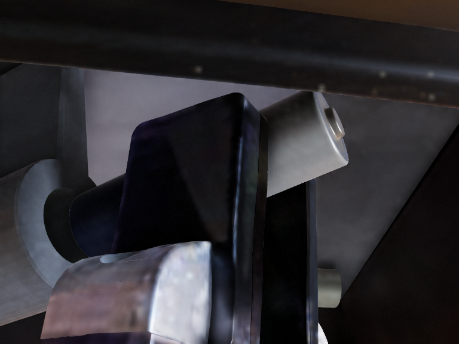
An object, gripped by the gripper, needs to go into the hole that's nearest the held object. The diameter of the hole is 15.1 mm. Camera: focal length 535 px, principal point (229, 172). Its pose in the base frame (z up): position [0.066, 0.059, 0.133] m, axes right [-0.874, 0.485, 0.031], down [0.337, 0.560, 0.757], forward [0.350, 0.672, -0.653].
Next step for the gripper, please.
Tilt the object's rear end 2 deg toward the bottom of the picture, pivoting on its leading end. Shift the object 1.9 mm toward the top of the picture and 3.0 mm toward the viewer. Then guide it straight in.
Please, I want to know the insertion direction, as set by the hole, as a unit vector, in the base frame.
[1.00, 0.00, 0.00]
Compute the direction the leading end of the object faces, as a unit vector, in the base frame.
[1.00, 0.01, 0.05]
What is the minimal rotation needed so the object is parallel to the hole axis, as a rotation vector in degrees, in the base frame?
[0, 3, -1]
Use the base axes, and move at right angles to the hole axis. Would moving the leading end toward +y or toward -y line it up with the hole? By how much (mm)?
-y, 3.5 mm
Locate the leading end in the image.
(93, 228)
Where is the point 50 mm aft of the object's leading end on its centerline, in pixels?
(336, 121)
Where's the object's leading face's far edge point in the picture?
(112, 220)
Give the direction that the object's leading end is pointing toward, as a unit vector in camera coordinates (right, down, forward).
[-0.87, 0.38, 0.33]
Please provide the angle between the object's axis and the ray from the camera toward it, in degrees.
55 deg
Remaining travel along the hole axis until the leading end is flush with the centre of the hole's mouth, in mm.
1.9 mm
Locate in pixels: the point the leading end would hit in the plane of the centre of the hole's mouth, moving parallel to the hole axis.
(86, 231)
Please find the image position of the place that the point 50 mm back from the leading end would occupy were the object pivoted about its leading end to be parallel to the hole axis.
(340, 134)
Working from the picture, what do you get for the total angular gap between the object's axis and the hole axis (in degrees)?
3 deg
